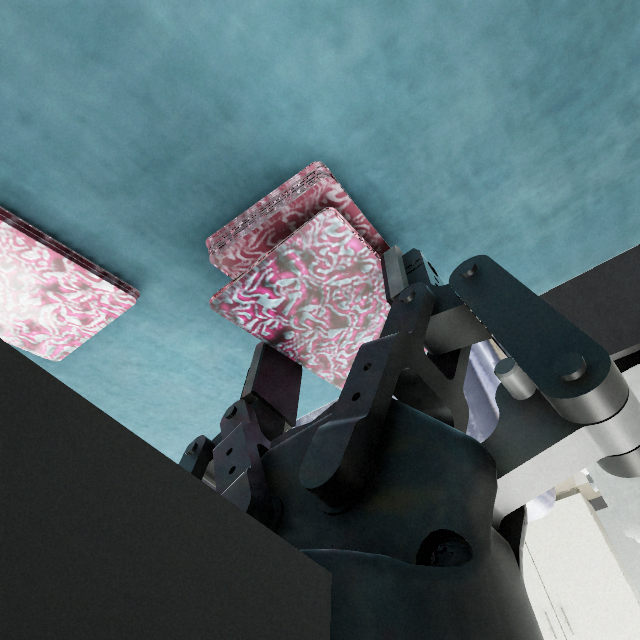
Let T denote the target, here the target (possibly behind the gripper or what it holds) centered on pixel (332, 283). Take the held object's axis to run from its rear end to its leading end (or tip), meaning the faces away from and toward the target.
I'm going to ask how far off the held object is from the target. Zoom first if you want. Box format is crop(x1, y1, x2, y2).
crop(100, 50, 460, 410)
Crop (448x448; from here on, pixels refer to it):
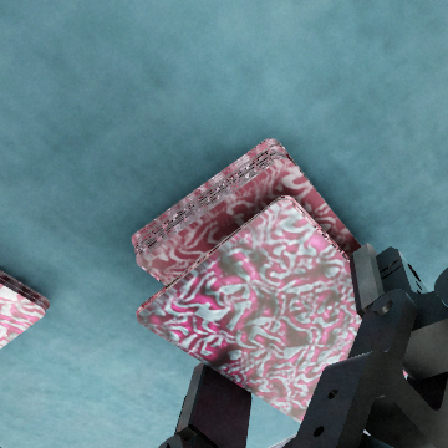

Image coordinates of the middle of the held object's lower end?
[299, 333]

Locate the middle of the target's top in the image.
[289, 290]

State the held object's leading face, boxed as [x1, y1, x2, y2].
[132, 190, 438, 426]

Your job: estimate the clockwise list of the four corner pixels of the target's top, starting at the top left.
[133, 263], [286, 152], [416, 312], [290, 381]

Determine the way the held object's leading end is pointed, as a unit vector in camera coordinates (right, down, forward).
[-0.15, -0.71, 0.69]

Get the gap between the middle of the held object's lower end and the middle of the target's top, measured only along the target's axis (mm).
20.7 mm

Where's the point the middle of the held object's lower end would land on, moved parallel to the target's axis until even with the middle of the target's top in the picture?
[288, 289]

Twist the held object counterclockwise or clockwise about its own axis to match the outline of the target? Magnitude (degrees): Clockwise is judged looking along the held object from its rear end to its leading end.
Clockwise, 2.9°

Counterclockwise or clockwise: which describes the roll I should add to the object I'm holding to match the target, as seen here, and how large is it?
Clockwise, 2.9°.

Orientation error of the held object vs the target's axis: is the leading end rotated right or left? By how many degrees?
Right, 0.1°

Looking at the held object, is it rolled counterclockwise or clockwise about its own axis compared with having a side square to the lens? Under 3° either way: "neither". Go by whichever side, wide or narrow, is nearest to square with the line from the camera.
Counterclockwise

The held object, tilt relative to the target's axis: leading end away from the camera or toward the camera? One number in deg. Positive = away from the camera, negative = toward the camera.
+3.5

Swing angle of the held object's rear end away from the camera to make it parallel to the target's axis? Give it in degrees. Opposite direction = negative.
+3.5

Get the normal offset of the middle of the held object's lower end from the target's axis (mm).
0.6 mm
